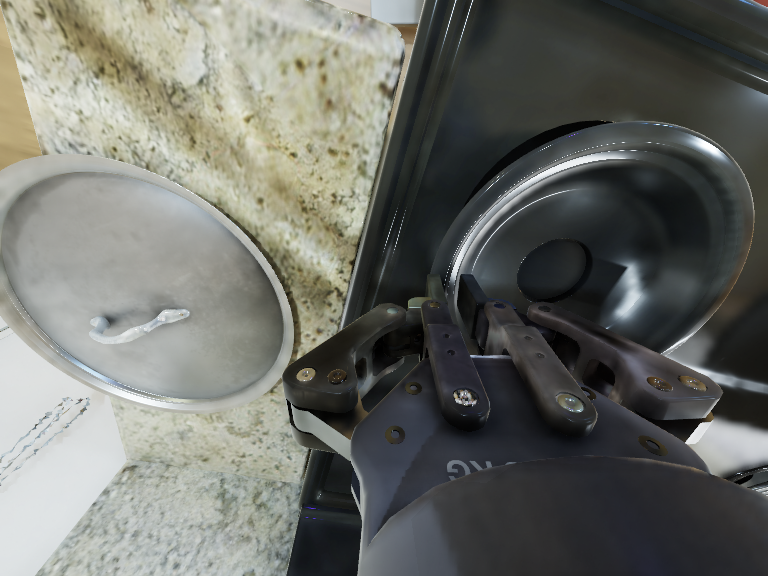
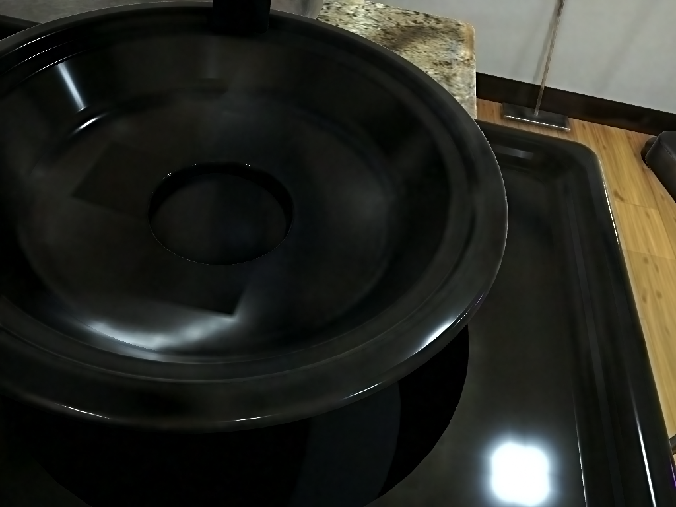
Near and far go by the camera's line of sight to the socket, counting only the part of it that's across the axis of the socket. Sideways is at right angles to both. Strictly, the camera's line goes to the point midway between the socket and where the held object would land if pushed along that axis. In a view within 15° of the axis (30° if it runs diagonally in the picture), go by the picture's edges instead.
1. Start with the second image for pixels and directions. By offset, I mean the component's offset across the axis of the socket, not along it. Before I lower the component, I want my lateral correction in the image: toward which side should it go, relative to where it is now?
The right.
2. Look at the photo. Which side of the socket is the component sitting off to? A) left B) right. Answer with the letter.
A
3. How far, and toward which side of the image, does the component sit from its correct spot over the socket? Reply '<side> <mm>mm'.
left 9.2mm
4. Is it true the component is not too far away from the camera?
No
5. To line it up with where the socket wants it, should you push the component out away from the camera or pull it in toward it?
Pull in
